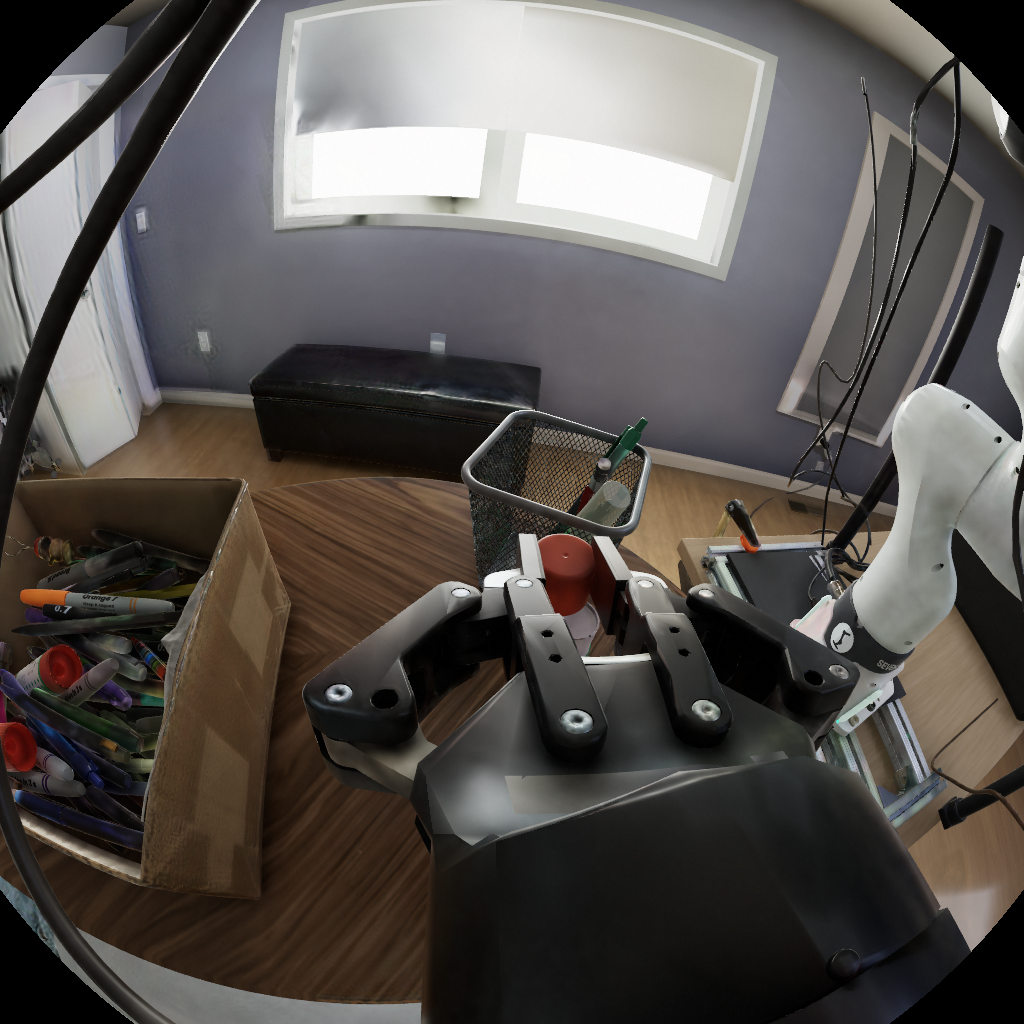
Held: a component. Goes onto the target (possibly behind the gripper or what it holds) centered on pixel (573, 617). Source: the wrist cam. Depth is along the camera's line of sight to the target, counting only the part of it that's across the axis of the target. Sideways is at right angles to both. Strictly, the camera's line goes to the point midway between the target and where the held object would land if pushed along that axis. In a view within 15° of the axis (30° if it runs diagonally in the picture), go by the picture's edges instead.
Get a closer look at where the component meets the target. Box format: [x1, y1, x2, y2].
[470, 500, 660, 690]
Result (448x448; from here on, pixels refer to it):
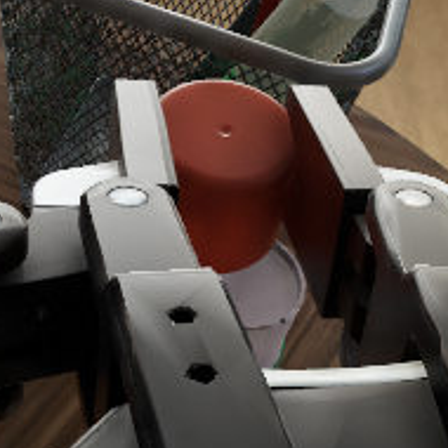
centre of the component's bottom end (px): (205, 215)
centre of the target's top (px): (244, 277)
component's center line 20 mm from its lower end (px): (223, 136)
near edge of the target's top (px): (226, 326)
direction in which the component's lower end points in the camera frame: [-0.07, 0.77, 0.64]
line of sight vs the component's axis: 41 degrees
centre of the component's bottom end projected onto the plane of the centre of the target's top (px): (191, 255)
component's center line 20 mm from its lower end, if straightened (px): (231, 139)
